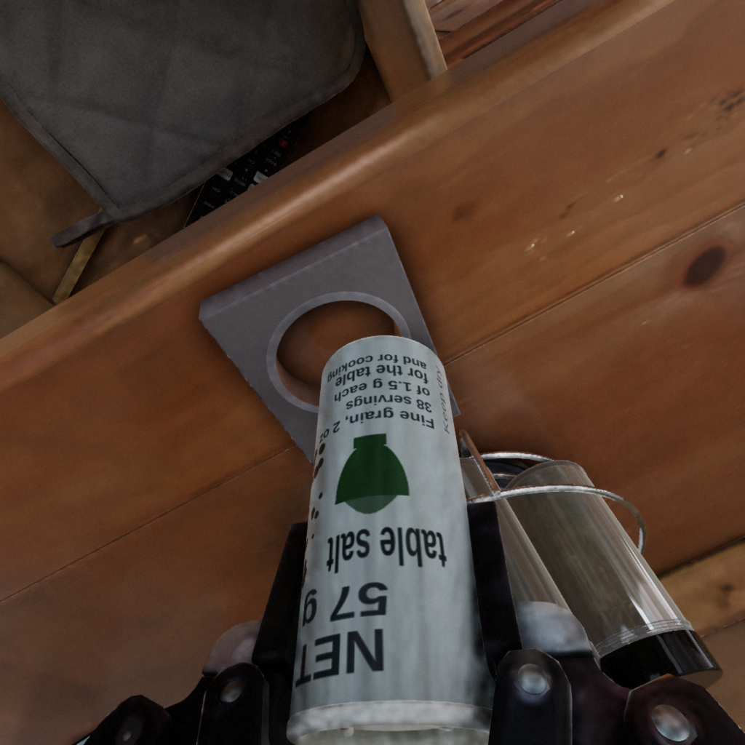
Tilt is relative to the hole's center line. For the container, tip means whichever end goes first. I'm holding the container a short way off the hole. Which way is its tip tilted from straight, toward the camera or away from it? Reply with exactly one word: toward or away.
toward
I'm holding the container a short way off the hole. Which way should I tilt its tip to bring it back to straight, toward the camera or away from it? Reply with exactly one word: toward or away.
away
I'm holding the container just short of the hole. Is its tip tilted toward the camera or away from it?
Toward the camera.
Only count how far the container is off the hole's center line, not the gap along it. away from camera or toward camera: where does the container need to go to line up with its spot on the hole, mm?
toward camera, 4.6 mm
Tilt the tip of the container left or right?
Left
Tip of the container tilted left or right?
Right
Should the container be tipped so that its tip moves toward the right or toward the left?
Its tip should move toward the left.
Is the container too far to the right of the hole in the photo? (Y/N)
Y
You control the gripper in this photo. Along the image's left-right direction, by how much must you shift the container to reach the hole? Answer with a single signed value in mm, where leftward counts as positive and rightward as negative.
+11.0 mm
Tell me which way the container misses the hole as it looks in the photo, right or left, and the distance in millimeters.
Right, 11.0 millimeters
